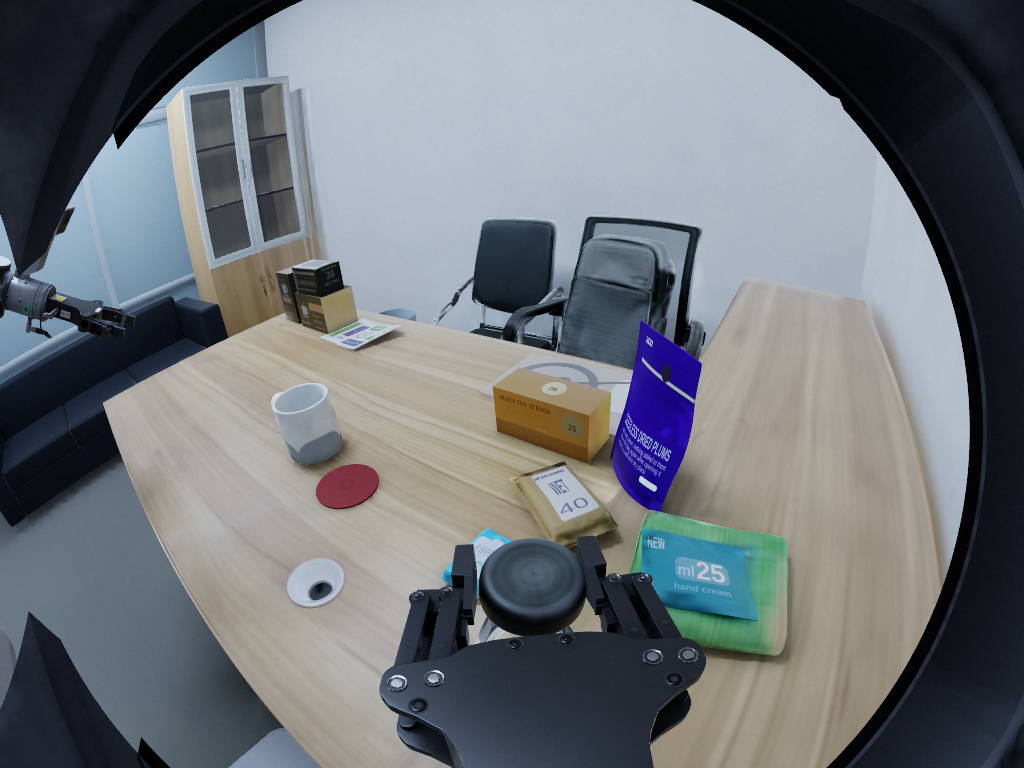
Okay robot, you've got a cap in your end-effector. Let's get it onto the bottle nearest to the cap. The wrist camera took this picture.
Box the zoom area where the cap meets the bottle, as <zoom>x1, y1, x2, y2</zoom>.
<zoom>440, 550, 620, 730</zoom>
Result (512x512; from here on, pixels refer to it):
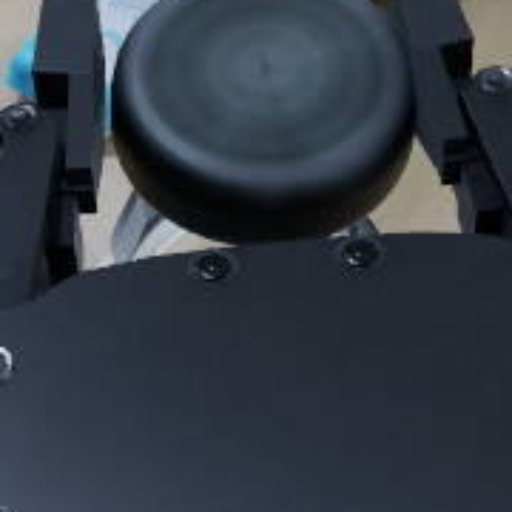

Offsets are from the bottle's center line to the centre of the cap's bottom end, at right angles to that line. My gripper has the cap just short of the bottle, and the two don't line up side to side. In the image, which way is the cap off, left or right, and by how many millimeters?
Right, 5.2 mm

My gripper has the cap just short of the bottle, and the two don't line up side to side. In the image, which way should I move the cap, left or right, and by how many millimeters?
Left, 5.2 mm

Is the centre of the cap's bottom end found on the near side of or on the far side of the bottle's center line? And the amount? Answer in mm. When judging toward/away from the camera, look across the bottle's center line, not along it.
10.3 mm to the far side

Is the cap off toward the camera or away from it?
away

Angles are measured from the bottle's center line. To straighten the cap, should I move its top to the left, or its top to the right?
Top to the left

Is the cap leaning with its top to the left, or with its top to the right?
Top to the right

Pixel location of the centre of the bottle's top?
[235, 243]

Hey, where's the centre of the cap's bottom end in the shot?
[263, 123]

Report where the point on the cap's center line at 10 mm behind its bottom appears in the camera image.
[265, 80]

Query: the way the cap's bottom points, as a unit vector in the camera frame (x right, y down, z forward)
[-0.01, 0.88, 0.48]

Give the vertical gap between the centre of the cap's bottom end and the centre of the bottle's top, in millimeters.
15.6

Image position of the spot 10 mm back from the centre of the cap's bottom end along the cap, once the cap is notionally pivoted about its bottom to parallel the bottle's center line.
[260, 81]

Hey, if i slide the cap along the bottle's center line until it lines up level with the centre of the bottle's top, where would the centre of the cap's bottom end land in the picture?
[266, 181]
